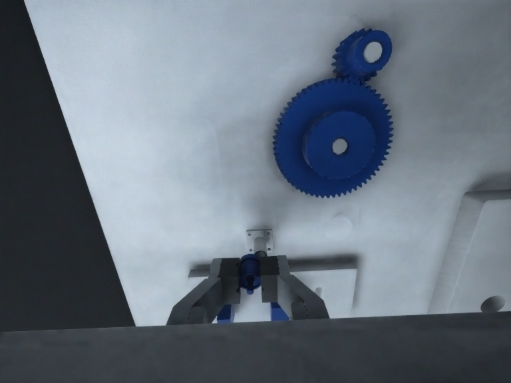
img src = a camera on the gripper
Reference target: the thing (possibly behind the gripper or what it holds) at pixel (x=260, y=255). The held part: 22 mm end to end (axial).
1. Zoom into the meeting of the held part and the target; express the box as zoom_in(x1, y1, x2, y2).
zoom_in(180, 220, 280, 320)
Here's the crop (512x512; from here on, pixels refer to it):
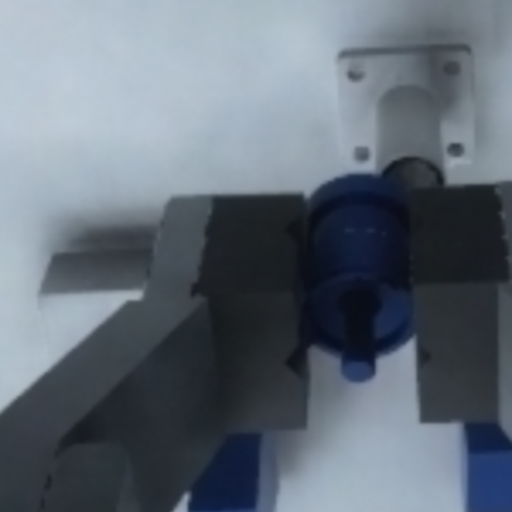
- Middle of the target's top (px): (410, 183)
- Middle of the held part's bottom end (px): (360, 219)
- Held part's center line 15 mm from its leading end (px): (359, 320)
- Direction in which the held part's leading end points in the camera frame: [-0.01, -0.39, 0.92]
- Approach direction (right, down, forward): [-0.02, -0.36, 0.93]
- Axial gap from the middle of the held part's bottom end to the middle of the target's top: 4.5 mm
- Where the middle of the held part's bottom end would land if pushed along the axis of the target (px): (361, 194)
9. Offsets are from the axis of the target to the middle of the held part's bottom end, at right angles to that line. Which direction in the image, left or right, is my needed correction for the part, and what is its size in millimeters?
Right, 5.9 mm
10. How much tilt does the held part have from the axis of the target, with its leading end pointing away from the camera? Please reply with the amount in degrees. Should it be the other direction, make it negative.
-2
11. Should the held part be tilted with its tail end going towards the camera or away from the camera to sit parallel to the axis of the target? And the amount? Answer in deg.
2° towards
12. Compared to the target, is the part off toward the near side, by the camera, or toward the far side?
Toward the far side, 1.3 mm.
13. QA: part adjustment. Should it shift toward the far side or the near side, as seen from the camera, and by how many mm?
Near side, 1.3 mm
